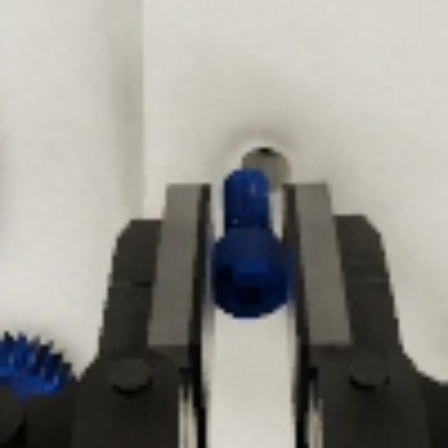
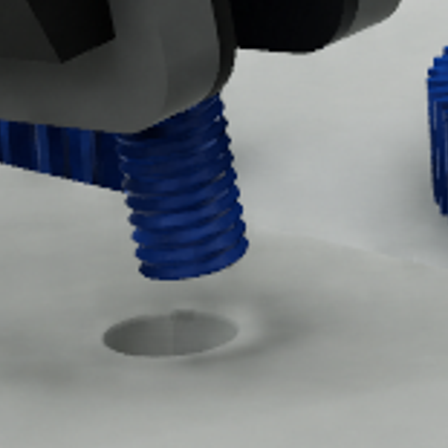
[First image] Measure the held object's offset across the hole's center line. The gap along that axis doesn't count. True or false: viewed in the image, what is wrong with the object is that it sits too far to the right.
False
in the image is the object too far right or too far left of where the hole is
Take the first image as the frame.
too far left
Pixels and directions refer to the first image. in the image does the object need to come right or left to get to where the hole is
right
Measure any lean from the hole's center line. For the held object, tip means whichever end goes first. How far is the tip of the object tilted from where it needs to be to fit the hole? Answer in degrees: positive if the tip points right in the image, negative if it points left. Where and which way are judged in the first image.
-5°
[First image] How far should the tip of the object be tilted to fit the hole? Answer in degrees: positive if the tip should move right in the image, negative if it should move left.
+5°
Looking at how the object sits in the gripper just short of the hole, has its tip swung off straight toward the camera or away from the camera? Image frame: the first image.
Its tip has swung 3° toward the camera.
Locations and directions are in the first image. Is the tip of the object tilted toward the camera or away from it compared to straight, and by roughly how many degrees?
Toward the camera, 3°
